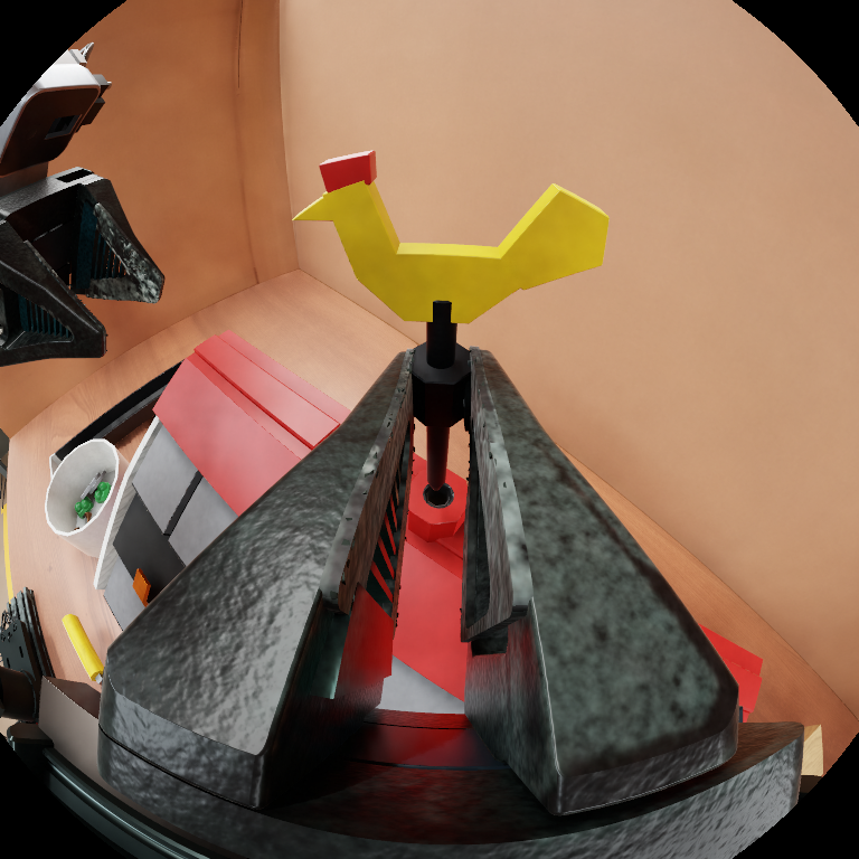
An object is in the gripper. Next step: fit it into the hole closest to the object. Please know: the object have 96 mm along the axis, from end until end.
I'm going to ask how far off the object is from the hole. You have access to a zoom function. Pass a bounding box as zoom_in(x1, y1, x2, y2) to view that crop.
zoom_in(380, 420, 500, 540)
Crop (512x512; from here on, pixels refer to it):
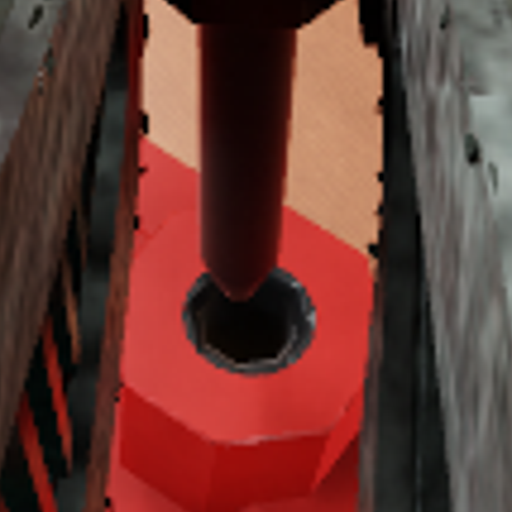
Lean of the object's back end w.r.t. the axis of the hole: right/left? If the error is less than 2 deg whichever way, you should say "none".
left
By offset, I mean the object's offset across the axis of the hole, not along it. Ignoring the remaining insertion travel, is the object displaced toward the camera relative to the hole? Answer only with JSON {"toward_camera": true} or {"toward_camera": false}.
{"toward_camera": true}
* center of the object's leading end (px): (238, 287)
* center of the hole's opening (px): (249, 316)
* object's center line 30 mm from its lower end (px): (247, 43)
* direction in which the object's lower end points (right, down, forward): [0.00, 0.62, 0.78]
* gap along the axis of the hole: 8 mm
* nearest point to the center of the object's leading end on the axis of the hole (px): (258, 267)
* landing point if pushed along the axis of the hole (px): (229, 335)
